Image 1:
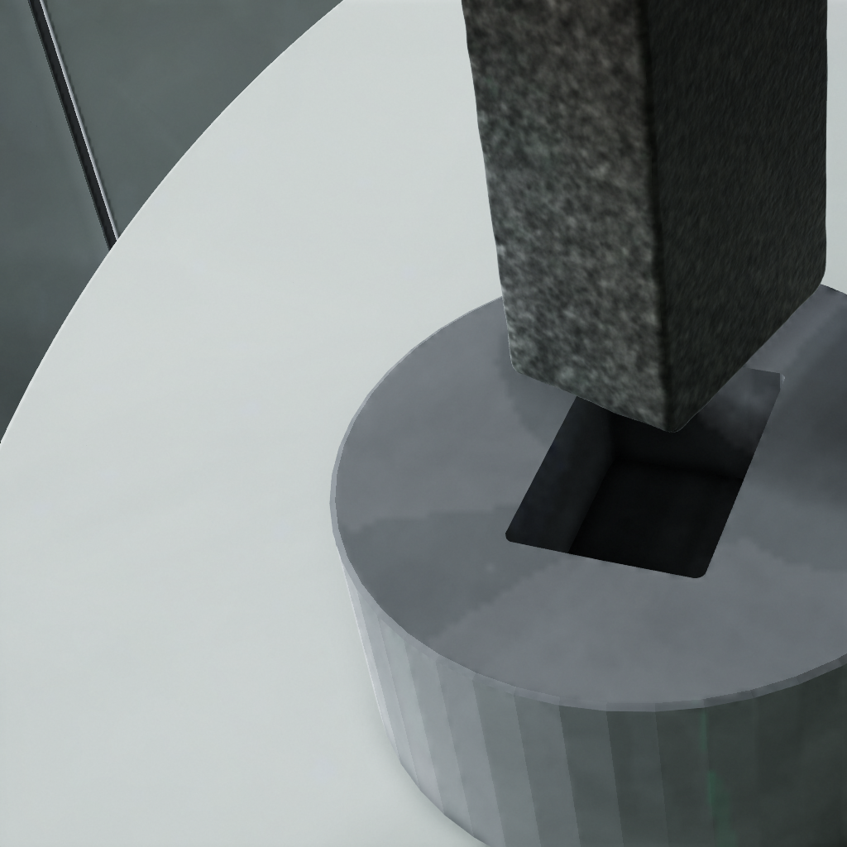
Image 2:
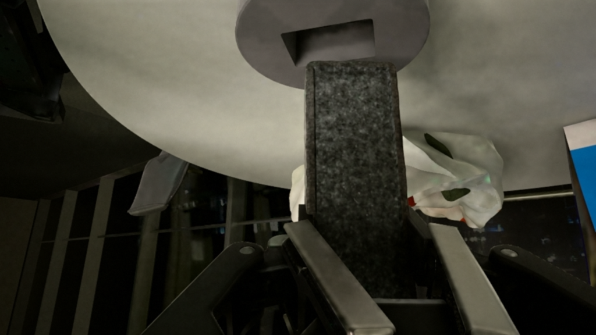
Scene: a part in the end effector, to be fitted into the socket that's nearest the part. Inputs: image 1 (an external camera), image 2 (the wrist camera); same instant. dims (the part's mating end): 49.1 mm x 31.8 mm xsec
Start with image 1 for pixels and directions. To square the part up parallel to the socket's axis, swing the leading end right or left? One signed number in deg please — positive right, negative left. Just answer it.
1

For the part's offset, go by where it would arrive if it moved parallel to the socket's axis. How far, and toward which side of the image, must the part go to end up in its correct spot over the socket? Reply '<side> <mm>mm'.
left 5.5mm

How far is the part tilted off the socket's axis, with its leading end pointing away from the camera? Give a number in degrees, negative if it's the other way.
-1

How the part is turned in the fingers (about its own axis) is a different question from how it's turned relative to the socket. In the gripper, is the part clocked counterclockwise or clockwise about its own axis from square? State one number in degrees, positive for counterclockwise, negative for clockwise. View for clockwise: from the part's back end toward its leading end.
0

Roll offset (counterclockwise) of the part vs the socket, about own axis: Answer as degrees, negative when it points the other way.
-16

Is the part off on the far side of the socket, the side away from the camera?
Yes

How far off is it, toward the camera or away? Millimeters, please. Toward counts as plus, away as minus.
-7.5 mm
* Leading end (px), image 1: (671, 333)
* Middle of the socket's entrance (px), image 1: (648, 454)
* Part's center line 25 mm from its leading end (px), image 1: (664, 209)
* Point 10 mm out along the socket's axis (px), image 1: (644, 410)
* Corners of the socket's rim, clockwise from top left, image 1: (602, 346), (786, 373), (702, 580), (501, 540)
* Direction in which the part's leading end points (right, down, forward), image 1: [0.14, 0.75, 0.64]
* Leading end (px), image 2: (346, 75)
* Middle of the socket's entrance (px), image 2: (329, 45)
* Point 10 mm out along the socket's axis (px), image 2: (330, 59)
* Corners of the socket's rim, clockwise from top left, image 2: (279, 33), (373, 17), (375, 56), (295, 67)
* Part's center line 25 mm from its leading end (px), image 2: (348, 115)
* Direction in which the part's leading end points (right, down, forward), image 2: [0.00, -0.96, 0.28]
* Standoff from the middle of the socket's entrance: 20.2 mm
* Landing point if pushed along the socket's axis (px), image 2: (345, 45)
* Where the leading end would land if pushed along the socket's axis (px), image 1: (678, 422)
